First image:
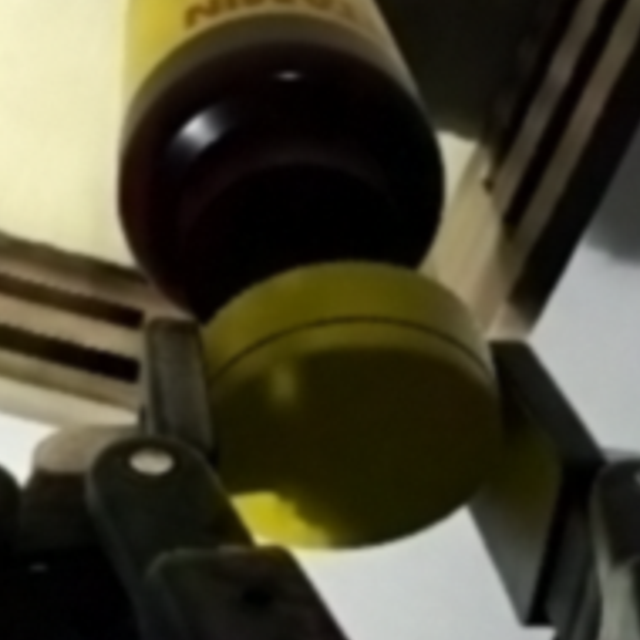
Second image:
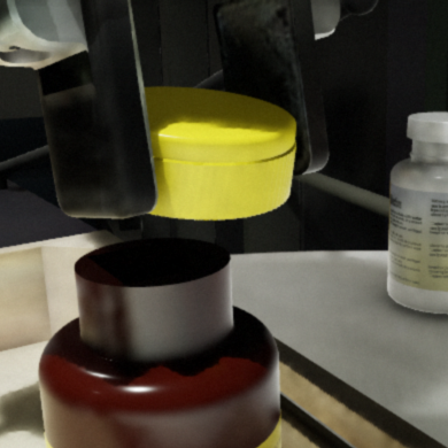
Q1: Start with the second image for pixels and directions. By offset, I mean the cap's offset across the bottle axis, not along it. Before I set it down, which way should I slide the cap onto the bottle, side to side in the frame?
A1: Left

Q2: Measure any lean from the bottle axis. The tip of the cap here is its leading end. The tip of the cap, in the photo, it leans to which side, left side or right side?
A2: left

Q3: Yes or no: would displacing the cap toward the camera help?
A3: No

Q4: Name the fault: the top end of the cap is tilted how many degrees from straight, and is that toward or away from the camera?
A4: 8.1 degrees toward the camera

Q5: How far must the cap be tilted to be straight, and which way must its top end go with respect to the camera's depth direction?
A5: 8.1 degrees, top end away from the camera
